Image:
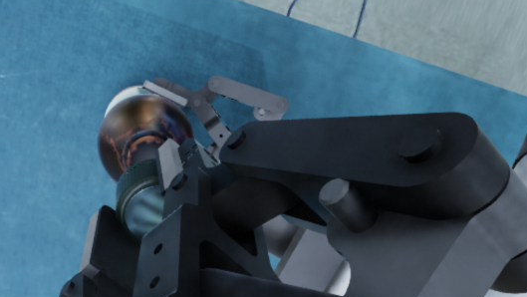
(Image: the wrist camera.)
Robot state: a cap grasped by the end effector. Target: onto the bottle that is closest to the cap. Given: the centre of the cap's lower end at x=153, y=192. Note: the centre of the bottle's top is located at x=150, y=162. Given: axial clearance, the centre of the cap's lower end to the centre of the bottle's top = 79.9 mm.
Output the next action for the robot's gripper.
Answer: Tilt the cap's back end 3° left and 14° up in the image, pivoting on its leading end. Shift the cap 3.8 mm right and 6.2 mm down in the image. Then guide it straight on.

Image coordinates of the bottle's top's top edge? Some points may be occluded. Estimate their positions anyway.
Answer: x=150, y=139

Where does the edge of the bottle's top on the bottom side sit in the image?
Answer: x=150, y=184

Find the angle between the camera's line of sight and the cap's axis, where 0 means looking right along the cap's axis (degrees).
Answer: 31°

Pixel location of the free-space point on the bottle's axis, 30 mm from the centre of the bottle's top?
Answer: x=154, y=175

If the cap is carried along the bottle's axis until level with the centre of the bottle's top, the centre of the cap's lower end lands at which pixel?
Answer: x=143, y=151

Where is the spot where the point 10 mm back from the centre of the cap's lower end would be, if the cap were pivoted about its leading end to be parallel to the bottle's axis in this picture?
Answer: x=155, y=199
